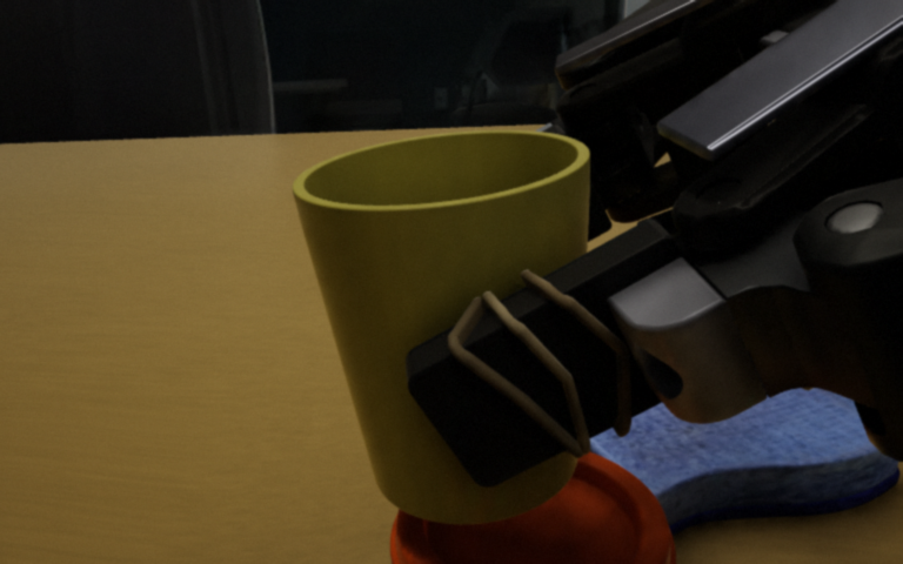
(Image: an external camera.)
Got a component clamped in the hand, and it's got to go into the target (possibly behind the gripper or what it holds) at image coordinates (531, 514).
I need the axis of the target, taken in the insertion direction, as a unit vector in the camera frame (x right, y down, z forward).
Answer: [0.02, 0.92, 0.38]

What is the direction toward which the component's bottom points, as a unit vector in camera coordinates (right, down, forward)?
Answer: [0.11, 0.92, 0.37]

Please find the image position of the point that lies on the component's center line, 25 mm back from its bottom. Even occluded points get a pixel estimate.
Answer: (460, 333)

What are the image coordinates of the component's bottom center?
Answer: (475, 459)

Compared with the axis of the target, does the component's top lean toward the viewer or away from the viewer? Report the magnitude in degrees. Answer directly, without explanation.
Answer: 0°

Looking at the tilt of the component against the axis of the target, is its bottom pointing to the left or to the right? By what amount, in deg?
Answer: right, 5°

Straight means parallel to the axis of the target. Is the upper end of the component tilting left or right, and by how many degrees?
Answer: Left, 5 degrees

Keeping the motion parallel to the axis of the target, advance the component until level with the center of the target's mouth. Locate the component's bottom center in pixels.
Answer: (476, 513)
